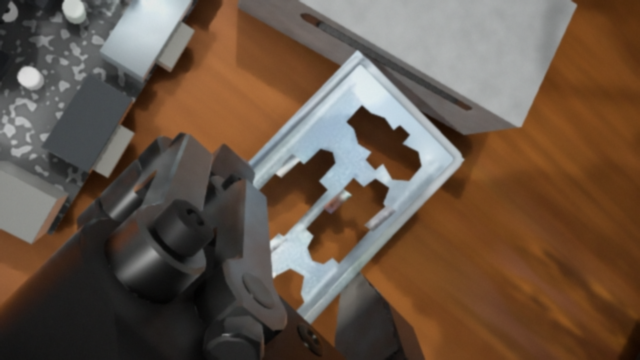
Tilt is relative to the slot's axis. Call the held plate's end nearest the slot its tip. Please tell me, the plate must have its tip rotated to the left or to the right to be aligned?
To the left.
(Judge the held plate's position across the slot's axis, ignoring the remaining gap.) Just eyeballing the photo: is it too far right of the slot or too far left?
It's too far right.
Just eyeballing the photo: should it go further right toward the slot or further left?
It should go further left.
